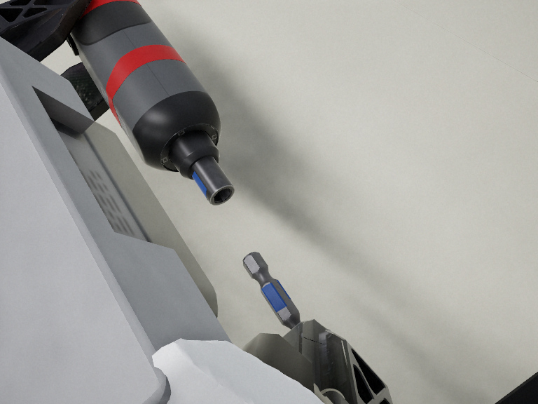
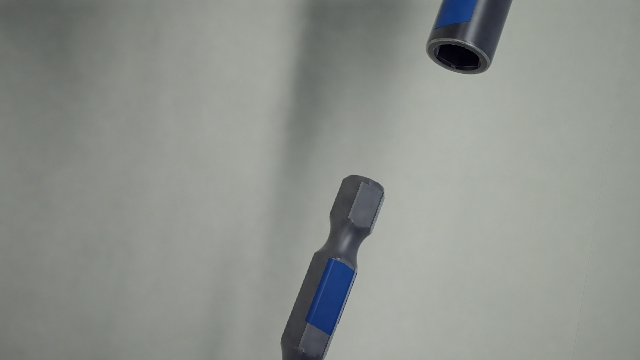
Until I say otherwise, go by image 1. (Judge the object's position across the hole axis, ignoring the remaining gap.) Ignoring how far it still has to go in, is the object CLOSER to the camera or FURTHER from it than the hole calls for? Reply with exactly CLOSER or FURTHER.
FURTHER

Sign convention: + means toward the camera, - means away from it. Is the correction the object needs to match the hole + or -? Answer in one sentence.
The correction is +.

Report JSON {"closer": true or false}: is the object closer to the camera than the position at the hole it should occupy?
{"closer": false}

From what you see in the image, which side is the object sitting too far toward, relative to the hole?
The left

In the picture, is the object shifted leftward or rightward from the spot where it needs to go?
It's shifted leftward.
